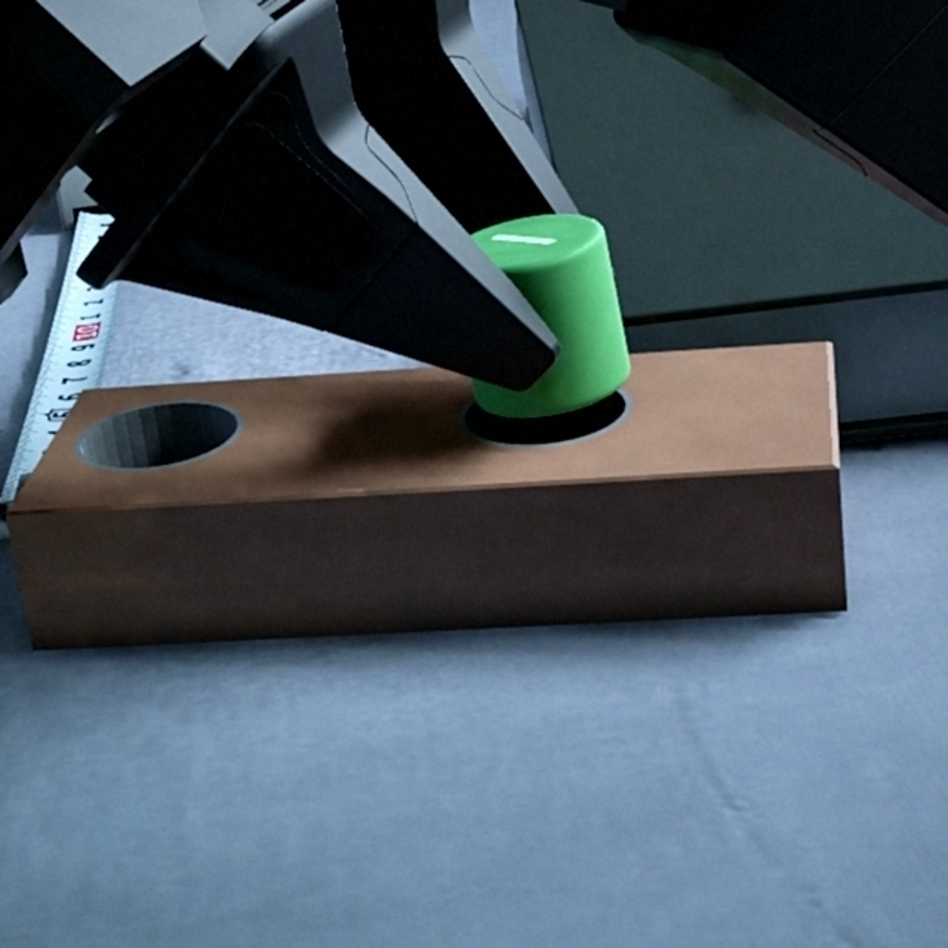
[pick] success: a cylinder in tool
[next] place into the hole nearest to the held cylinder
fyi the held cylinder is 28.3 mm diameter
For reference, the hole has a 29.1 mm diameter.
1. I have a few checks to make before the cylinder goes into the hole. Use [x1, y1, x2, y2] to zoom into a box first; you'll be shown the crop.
[360, 190, 710, 540]
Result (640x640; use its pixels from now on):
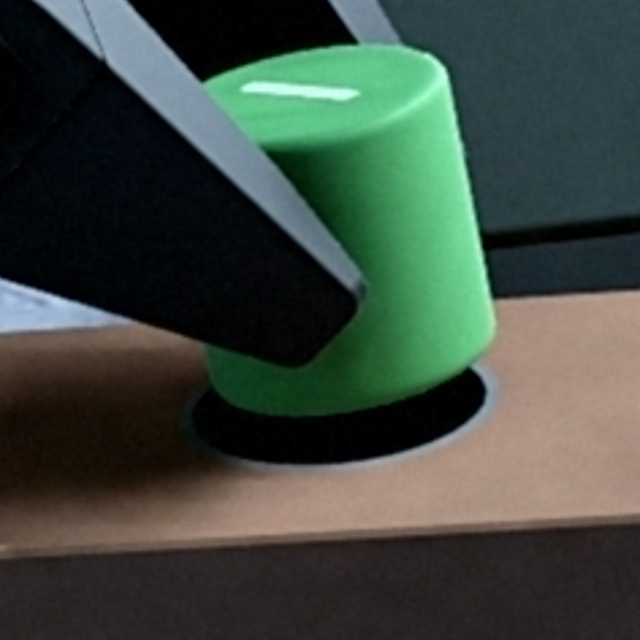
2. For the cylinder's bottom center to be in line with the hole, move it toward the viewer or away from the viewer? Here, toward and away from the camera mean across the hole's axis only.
toward
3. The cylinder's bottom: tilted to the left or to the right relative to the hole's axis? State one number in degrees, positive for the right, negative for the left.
+5
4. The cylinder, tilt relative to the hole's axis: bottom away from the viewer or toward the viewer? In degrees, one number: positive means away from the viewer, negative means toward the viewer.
-2
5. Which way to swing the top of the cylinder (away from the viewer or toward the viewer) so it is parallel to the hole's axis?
toward
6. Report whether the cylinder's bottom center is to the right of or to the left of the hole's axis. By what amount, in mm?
2 mm right
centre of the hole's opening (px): (338, 404)
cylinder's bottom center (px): (354, 361)
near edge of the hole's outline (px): (344, 463)
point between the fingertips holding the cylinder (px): (389, 270)
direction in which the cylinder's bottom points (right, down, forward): [0.20, 0.90, 0.38]
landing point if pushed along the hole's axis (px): (358, 392)
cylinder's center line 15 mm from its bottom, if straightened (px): (339, 220)
